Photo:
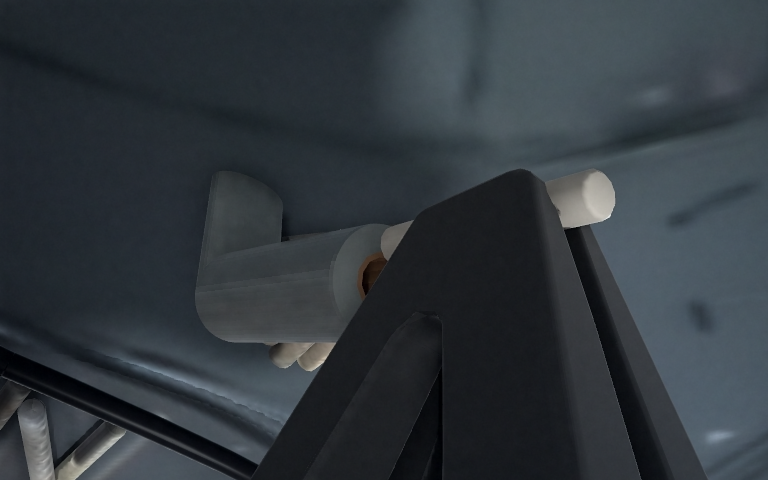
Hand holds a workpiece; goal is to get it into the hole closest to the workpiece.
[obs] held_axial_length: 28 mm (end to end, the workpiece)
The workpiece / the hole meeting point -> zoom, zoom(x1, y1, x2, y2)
zoom(230, 50, 590, 410)
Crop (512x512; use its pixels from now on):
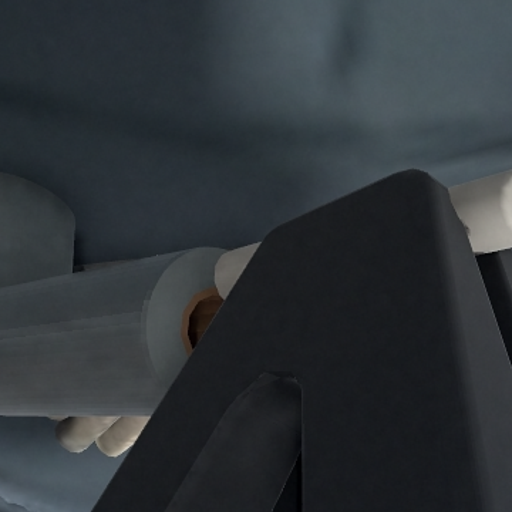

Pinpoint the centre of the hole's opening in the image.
(216, 330)

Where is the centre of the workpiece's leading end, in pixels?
(233, 279)

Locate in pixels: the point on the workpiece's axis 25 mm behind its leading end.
(488, 214)

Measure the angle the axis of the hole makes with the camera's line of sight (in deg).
36°

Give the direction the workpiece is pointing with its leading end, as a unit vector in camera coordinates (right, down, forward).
[-0.62, 0.17, 0.77]

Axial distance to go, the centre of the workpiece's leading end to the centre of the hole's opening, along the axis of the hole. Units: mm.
2.9 mm

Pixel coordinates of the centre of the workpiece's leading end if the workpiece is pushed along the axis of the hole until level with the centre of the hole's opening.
(211, 283)

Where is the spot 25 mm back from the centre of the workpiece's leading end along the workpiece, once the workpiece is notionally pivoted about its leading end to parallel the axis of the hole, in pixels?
(480, 240)

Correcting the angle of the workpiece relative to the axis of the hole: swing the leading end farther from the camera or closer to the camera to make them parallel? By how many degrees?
farther, 3°

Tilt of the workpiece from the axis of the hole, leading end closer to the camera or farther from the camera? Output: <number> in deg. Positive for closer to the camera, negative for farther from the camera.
3

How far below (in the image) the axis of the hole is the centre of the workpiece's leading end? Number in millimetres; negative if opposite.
-3.8

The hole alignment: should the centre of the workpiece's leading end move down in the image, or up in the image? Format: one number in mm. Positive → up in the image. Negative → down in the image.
-3.8

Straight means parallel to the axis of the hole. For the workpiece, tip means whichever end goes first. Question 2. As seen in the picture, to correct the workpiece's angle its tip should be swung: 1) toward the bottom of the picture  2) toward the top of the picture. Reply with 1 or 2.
2

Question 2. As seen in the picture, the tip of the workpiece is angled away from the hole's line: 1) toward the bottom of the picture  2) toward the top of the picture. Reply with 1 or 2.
1
